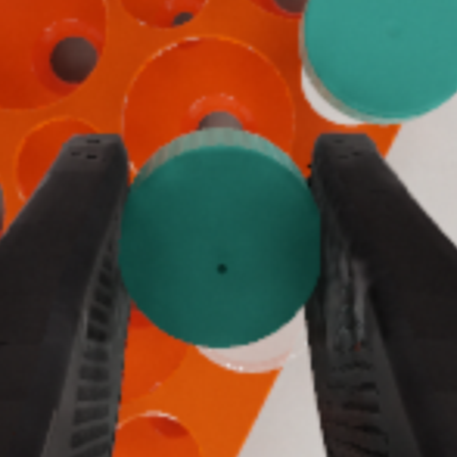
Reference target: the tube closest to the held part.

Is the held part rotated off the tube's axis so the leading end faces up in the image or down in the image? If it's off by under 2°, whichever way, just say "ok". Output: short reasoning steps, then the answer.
Leading end at (219, 224)
10 mm back along its center line: (221, 247)
If it were straight, that would be at (215, 227)
The difference has a component of 20.0 px down in the image
At about 10.06 px/mm, that's 20.0 / 10.06 = 2.0 mm
Its back end leans asin(2.0 / 10) = 12° that way, so its leading end points up in the image
Final answer: up

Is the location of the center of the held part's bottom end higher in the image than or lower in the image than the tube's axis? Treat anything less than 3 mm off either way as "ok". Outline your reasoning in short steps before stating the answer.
Leading end at (219, 224), tube at (251, 297)
Gap along the axis ≈ 4.8 mm
Pushed straight on, it lands at (221, 222)
Its miss has a component of 74.5 px up in the image
Scale that way ≈ 8.94 px/mm
Offset = 74.5 / 8.94 = 8.3 mm
Final answer: higher

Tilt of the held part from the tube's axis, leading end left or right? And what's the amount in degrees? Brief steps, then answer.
Leading end at (219, 224)
10 mm back along its center line: (221, 247)
If it were straight, that would be at (215, 227)
The difference has a component of 6.2 px right
At about 9.9 px/mm, that's 6.2 / 9.9 = 0.6 mm
Its back end leans asin(0.6 / 10) = 3° that way, so its leading end points left
Final answer: left, 3°

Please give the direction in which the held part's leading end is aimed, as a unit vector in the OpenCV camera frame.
[-0.07, -0.06, 1.00]

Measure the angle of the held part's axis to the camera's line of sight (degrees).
14°

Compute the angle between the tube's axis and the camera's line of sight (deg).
6°

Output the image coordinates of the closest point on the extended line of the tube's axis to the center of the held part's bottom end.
(251, 301)
